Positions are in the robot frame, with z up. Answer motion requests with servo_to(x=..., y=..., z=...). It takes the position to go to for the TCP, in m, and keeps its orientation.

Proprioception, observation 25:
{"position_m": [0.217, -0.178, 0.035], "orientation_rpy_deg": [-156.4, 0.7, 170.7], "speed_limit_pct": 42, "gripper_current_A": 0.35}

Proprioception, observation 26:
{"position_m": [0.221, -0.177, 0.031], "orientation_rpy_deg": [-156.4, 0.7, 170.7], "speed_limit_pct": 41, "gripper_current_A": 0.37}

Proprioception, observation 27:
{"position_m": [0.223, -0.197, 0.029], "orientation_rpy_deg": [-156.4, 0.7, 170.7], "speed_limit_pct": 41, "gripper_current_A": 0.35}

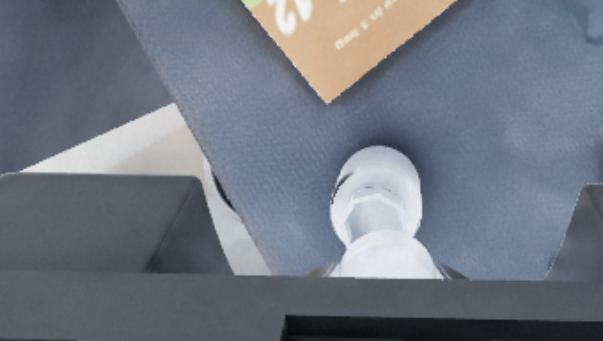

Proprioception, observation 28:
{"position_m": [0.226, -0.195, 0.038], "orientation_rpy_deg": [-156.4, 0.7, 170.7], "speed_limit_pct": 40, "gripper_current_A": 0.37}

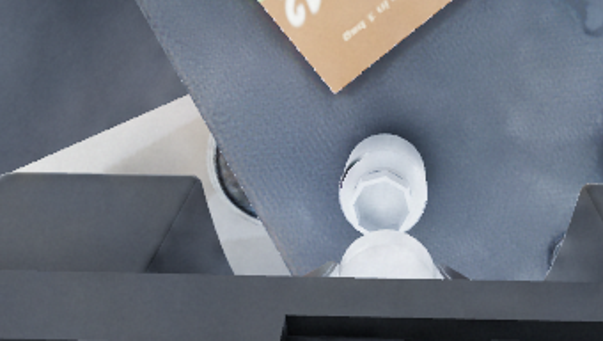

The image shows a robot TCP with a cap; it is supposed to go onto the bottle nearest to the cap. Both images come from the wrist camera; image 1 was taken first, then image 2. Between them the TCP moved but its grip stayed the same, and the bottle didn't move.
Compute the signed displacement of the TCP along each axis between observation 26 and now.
[0.005, -0.018, 0.007]
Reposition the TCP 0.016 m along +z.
servo_to(x=0.226, y=-0.195, z=0.054)
